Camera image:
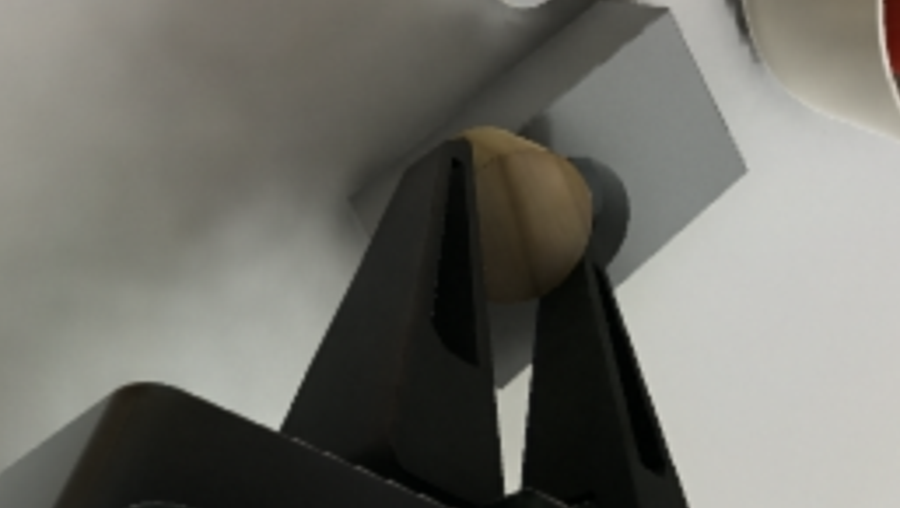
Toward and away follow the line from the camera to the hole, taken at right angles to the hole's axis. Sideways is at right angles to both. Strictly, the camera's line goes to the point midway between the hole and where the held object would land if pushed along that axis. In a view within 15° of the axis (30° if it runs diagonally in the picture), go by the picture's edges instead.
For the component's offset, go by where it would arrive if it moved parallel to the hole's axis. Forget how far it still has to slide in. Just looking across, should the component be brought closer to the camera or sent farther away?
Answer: farther away
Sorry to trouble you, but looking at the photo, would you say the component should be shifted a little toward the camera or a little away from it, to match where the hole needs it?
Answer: away
